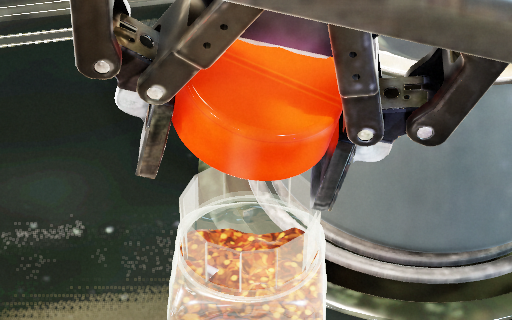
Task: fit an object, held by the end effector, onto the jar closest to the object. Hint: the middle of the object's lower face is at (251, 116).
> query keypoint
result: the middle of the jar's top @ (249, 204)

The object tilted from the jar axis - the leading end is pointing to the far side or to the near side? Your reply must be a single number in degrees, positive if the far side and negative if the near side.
9
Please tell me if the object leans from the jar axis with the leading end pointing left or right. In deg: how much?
12° left
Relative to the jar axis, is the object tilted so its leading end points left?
Yes
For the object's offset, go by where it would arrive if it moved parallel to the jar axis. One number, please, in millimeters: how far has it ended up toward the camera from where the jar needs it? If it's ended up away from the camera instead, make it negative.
-8 mm
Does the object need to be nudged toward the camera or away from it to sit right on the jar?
Toward it
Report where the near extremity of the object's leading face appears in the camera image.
(247, 180)
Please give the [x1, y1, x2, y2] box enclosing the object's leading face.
[170, 57, 330, 181]
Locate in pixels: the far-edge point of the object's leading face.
(254, 58)
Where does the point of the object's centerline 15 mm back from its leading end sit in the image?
(261, 87)
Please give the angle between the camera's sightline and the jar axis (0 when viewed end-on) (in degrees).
47
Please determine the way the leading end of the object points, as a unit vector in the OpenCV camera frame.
[-0.22, 0.63, 0.74]
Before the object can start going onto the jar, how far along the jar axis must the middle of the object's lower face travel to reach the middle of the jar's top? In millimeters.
33 mm
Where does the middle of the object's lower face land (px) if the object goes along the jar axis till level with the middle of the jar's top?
(250, 188)
